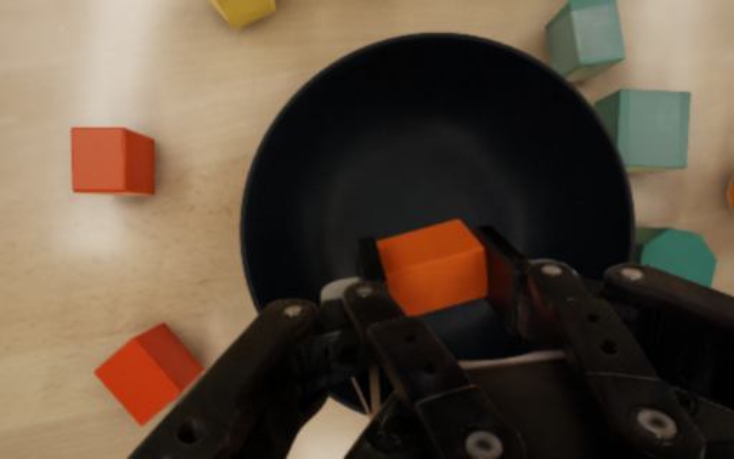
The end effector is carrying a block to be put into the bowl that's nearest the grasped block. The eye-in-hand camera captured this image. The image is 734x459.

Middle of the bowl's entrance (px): x=437, y=232
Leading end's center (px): x=416, y=253
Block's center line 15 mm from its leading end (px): x=425, y=269
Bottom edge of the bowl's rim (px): x=436, y=424
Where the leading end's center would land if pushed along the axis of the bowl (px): x=411, y=249
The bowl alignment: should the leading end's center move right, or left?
Right
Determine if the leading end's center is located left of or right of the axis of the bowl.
Left
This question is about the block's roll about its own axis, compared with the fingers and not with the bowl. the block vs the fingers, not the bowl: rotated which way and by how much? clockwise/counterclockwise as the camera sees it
counterclockwise, 11°
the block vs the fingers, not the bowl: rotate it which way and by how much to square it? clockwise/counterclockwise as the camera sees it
clockwise, 11°
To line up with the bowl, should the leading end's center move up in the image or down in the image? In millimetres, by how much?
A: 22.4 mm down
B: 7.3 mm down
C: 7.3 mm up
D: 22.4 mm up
C
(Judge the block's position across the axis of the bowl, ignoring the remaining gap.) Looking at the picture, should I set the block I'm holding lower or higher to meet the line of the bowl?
higher
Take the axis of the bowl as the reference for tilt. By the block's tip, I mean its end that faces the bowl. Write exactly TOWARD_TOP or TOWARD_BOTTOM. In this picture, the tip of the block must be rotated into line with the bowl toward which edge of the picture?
TOWARD_BOTTOM
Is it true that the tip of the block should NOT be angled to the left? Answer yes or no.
yes
